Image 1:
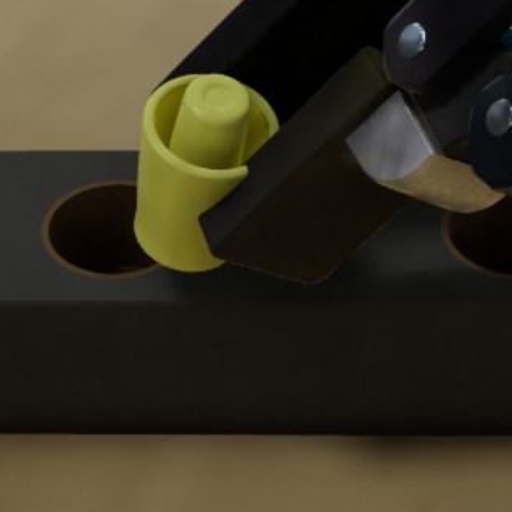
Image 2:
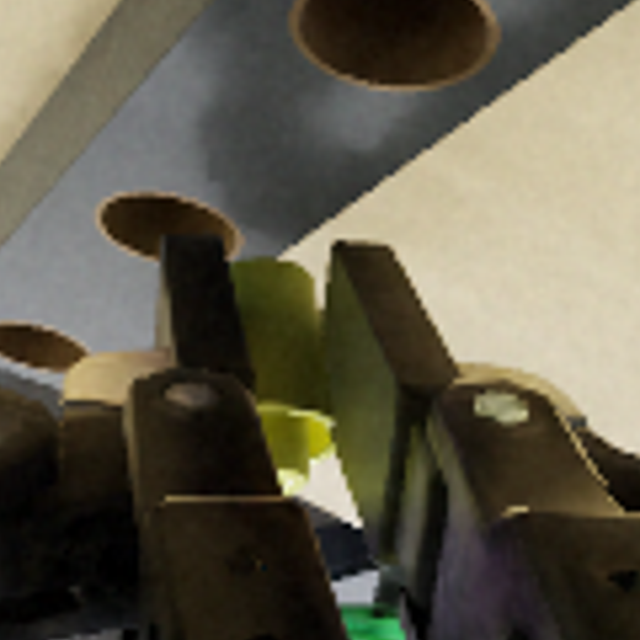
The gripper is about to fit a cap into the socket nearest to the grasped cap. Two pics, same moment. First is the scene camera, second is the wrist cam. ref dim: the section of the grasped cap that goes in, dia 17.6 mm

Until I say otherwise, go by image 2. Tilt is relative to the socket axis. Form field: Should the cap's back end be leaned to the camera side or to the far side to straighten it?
The back end should be leaned 6.8° to the far side.

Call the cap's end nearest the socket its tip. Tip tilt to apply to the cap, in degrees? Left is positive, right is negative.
-12.1°

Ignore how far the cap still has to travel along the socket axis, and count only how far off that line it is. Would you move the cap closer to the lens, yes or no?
No

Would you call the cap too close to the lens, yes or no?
Yes

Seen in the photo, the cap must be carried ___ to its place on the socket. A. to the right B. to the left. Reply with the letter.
B
